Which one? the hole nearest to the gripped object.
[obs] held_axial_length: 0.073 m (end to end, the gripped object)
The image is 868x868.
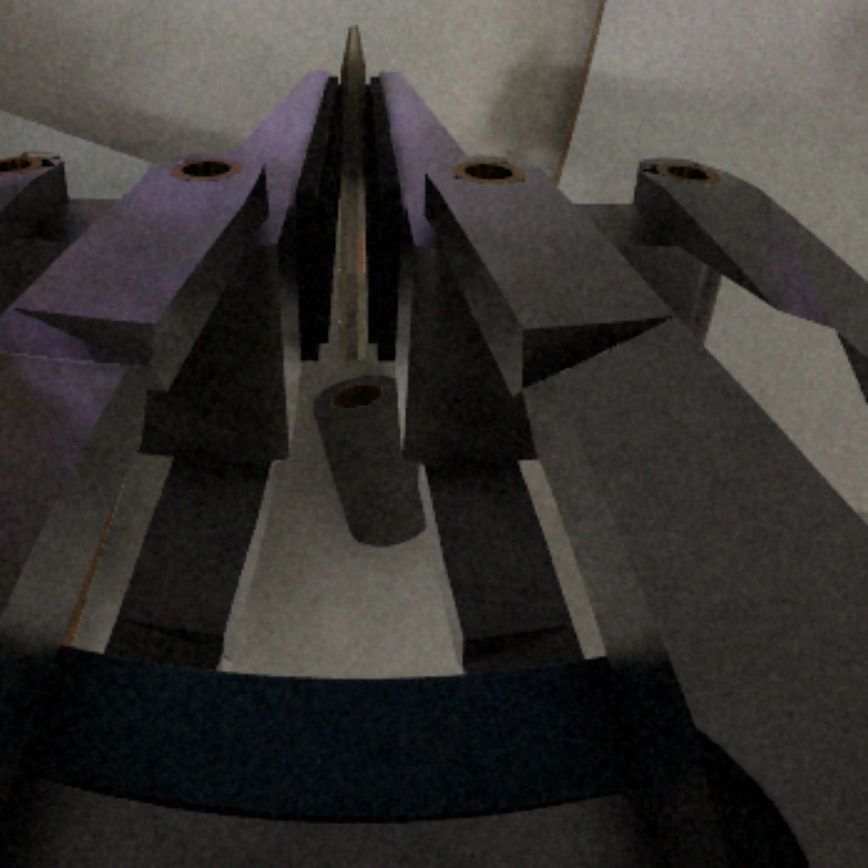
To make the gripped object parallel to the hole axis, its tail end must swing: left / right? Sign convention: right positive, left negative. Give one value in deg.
-13
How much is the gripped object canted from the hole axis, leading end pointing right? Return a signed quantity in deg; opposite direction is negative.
-13
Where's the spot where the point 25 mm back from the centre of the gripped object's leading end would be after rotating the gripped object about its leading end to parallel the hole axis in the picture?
(326, 252)
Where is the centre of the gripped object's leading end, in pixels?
(351, 355)
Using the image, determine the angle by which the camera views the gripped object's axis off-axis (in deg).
66
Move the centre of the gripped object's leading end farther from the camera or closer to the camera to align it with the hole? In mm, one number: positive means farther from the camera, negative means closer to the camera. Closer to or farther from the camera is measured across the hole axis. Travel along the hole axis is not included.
0.9
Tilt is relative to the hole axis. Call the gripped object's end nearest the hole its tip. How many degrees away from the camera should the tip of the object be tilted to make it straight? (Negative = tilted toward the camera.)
-2°
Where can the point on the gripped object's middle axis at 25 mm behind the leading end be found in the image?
(352, 250)
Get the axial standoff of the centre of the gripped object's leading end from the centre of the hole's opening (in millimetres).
10.7
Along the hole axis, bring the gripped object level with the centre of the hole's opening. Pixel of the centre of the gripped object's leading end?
(362, 396)
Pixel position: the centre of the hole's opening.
(357, 396)
